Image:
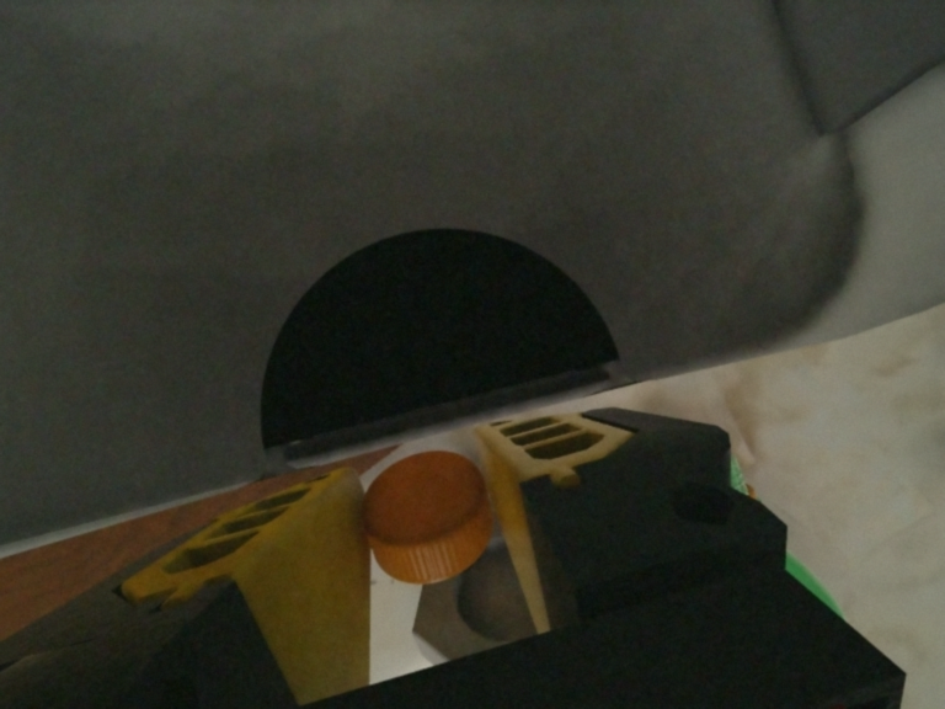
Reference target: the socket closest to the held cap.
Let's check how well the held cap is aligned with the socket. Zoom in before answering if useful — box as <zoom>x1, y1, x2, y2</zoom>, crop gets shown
<zoom>320, 369, 660, 709</zoom>
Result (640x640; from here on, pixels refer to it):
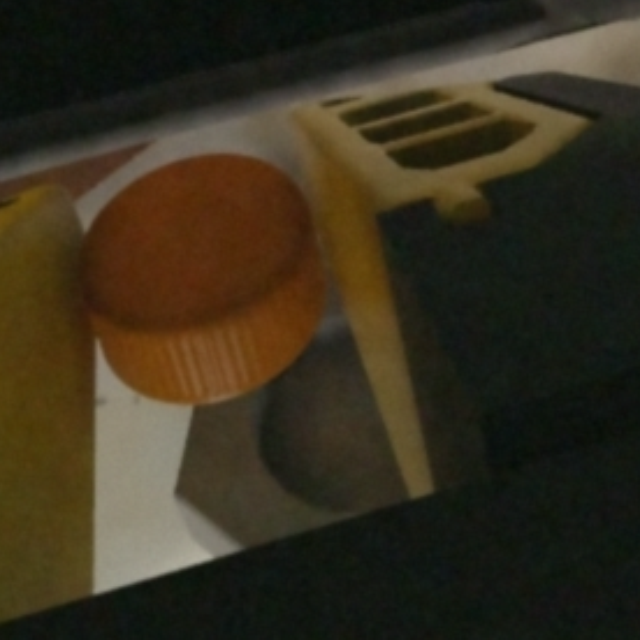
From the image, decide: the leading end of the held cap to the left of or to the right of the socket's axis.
Left
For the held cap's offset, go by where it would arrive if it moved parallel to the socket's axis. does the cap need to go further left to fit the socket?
no
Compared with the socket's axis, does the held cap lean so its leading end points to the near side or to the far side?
Near side
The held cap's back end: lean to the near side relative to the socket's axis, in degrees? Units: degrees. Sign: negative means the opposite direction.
-4
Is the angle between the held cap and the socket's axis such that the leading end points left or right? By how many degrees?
0°
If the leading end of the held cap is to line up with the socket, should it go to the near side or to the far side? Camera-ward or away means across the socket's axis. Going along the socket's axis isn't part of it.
Far side
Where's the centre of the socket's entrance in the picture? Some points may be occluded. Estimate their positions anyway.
[351, 403]
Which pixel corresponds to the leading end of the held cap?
[214, 299]
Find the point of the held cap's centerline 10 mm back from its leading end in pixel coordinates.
[196, 243]
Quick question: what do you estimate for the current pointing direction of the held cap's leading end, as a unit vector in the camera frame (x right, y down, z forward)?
[0.18, 0.87, 0.46]
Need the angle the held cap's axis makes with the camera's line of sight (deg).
44
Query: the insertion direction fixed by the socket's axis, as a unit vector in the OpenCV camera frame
[0.16, 0.84, 0.52]
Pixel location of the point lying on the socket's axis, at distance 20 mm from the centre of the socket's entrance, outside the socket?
[334, 322]
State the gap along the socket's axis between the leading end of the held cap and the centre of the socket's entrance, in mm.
33
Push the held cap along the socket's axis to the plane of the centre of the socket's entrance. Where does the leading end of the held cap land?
[258, 440]
